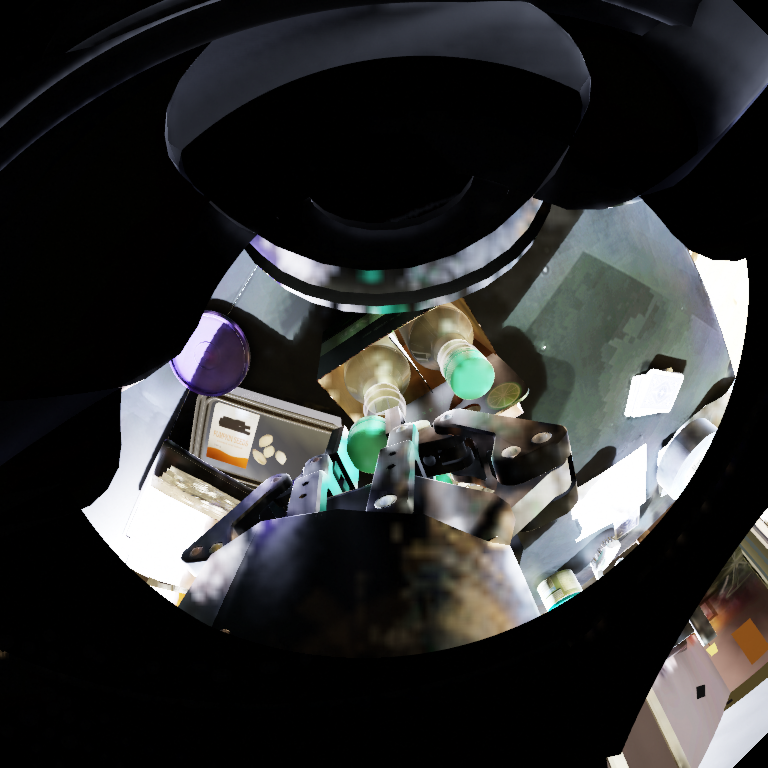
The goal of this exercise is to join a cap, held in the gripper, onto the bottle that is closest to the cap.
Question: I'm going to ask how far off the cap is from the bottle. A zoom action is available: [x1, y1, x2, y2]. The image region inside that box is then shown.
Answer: [300, 380, 440, 520]
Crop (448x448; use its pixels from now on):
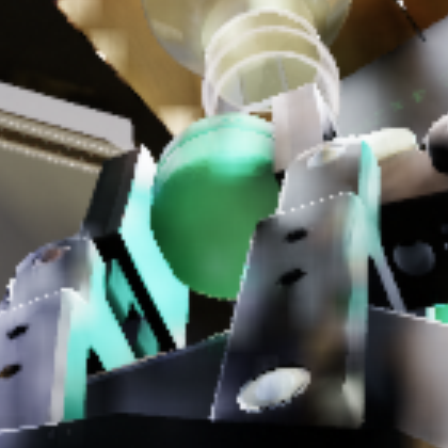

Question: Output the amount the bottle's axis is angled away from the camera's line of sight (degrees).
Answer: 33°

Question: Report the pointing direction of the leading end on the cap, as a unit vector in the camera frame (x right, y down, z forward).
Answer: [-0.03, -0.27, 0.96]

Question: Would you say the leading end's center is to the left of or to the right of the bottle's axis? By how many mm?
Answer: left, 9.7 mm

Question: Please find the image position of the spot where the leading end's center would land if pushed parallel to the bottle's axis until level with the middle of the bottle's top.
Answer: (227, 152)

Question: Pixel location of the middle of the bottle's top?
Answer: (283, 144)

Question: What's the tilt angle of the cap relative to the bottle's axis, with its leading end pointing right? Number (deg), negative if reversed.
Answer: 3

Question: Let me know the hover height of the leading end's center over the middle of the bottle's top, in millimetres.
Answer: 9.6 mm

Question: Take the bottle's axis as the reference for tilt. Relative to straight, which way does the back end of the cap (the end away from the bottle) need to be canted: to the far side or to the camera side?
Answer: Far side

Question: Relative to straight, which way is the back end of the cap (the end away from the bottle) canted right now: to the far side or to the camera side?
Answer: Camera side
